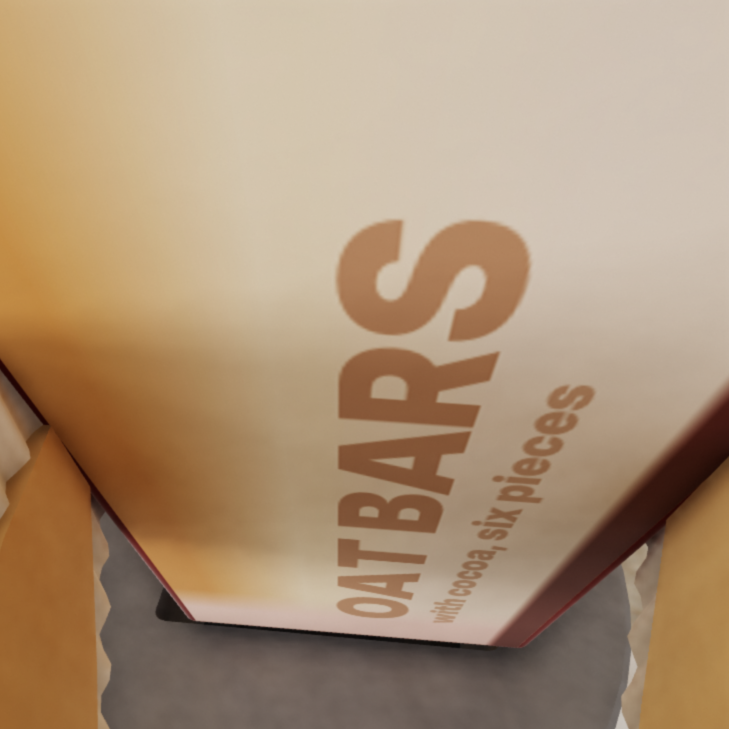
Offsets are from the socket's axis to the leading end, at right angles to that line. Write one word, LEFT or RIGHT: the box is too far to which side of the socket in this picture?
RIGHT
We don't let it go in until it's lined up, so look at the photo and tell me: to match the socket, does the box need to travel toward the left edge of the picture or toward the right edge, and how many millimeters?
Toward the left edge, 5.2 mm
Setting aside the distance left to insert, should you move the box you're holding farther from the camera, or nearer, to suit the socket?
Farther
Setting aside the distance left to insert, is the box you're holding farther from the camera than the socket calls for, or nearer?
Nearer
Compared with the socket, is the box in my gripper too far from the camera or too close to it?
It's too close to the camera.
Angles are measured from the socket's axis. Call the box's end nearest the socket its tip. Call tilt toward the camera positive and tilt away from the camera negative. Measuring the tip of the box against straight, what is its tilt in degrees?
-11°
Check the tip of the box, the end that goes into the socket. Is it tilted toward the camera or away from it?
Away from it
